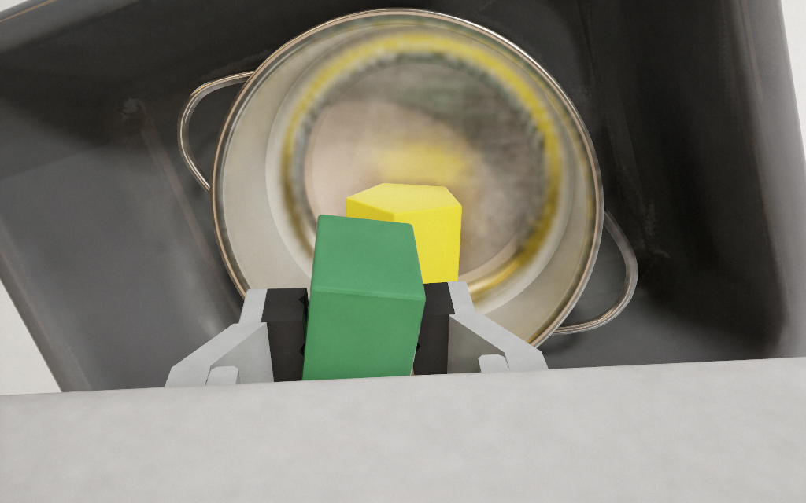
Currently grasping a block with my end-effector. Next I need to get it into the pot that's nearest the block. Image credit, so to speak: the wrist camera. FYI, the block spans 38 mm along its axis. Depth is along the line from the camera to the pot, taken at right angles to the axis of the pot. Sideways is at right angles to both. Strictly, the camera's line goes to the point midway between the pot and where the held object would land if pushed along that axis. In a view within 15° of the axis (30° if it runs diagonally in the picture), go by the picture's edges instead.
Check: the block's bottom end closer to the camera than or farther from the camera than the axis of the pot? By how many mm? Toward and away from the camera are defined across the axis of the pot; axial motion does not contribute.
13.4 mm farther

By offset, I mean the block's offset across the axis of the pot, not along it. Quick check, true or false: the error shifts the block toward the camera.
False

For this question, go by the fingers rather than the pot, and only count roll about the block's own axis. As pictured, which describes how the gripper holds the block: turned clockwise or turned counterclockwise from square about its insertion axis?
It's held turned clockwise from square.

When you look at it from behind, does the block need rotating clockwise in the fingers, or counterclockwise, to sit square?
counterclockwise

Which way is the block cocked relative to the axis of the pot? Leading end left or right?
left

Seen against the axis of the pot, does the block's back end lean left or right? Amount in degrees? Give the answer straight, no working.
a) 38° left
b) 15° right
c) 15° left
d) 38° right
b

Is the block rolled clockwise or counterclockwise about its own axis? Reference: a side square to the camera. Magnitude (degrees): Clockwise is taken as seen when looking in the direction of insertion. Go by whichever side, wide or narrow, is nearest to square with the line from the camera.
8° clockwise

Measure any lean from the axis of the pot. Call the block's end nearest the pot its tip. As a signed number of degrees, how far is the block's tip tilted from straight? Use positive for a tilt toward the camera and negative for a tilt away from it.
+2°

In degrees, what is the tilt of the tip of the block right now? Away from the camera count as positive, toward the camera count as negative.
-2°

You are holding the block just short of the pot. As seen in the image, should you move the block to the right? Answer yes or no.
Yes

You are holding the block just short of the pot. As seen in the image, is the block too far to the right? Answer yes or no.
No

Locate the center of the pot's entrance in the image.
x=398, y=219

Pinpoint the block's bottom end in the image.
x=358, y=275

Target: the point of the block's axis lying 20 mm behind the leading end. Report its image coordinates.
x=358, y=315

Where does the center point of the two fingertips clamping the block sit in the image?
x=358, y=304

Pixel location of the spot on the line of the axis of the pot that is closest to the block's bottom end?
x=386, y=241

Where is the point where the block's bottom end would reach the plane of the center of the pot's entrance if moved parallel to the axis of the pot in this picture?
x=372, y=250
